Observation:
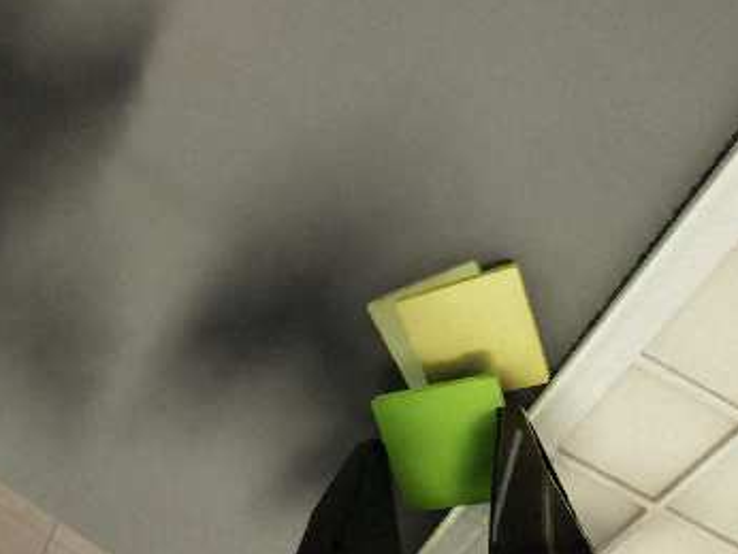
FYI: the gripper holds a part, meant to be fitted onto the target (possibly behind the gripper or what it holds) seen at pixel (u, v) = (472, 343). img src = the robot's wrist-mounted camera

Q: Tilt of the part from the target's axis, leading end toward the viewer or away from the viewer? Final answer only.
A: away

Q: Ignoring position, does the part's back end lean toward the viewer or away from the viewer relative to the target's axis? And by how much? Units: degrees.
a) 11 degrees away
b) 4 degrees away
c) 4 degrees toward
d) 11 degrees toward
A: d

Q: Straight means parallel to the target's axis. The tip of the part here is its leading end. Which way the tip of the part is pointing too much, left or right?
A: It points too much to the right.

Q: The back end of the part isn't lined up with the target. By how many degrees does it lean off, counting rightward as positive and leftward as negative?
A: -5°

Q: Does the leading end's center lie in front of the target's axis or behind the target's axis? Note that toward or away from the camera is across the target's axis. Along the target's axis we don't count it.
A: behind

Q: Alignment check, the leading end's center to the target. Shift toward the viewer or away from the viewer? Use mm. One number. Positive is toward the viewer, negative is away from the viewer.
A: 17.4

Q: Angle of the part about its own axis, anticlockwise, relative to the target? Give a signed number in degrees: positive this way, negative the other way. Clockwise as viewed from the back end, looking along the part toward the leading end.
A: -1

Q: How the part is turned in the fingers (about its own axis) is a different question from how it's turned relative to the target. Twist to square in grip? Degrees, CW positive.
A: -2°

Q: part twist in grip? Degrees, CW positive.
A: +2°

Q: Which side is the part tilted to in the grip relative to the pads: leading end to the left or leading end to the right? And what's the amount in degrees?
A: Can't tell exactly from this view: somewhere between 17 degrees left and 18 degrees right. I'd look again from closer, or from another side.

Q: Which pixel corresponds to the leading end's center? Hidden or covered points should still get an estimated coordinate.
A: (450, 443)

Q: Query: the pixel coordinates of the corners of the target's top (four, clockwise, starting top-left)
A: (393, 302), (516, 265), (550, 383), (436, 406)

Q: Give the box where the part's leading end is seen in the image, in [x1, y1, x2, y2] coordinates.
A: [375, 371, 527, 505]

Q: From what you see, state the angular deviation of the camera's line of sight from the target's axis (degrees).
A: 26 degrees

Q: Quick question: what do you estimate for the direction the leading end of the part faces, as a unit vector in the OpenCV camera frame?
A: [0.27, -0.31, 0.91]

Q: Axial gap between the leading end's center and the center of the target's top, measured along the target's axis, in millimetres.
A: 13.1 mm

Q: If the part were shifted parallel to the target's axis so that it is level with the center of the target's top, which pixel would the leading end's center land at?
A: (460, 409)
